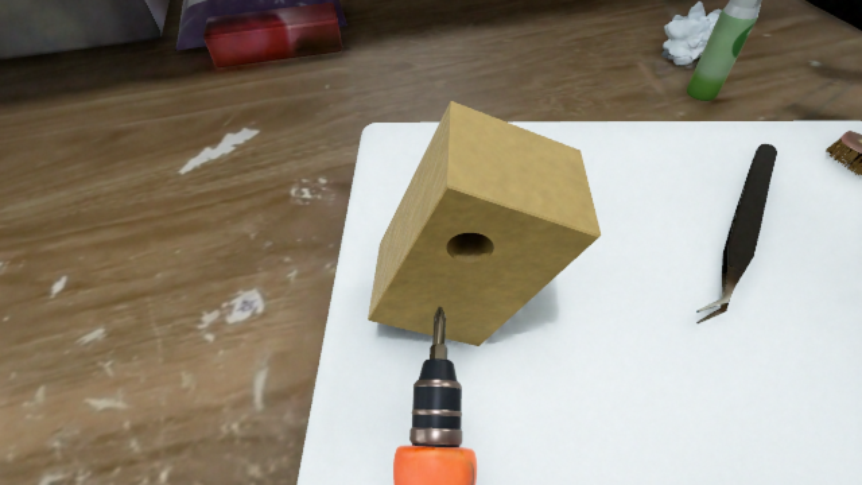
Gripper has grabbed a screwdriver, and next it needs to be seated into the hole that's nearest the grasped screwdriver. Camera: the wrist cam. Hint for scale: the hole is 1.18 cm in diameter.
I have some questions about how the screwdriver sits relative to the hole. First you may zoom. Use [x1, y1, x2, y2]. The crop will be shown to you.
[340, 105, 720, 485]
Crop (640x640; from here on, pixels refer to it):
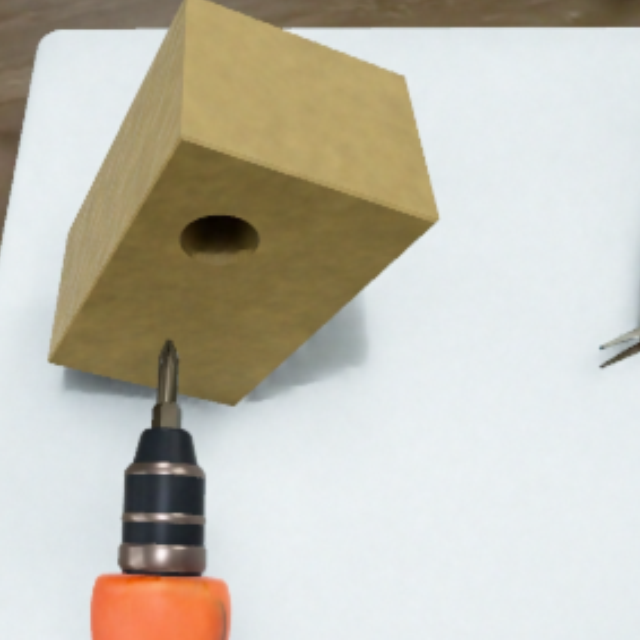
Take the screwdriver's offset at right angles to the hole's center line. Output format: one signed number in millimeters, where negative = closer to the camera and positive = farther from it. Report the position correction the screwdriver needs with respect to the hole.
-6.7
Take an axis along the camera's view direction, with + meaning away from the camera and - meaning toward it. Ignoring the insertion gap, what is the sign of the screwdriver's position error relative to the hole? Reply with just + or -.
+
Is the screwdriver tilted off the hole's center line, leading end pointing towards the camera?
yes
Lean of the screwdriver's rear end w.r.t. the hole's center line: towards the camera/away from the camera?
away
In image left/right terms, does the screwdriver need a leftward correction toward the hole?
No
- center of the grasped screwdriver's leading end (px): [169, 339]
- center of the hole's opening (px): [219, 240]
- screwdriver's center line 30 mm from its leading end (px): [162, 566]
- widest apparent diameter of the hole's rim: 80 px
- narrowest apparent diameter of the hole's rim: 50 px
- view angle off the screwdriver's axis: 76 degrees
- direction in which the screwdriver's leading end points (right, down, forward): [0.04, -0.92, 0.38]
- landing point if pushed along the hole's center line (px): [172, 266]
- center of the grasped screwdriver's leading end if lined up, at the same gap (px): [219, 315]
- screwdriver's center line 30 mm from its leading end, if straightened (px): [159, 556]
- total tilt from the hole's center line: 17 degrees
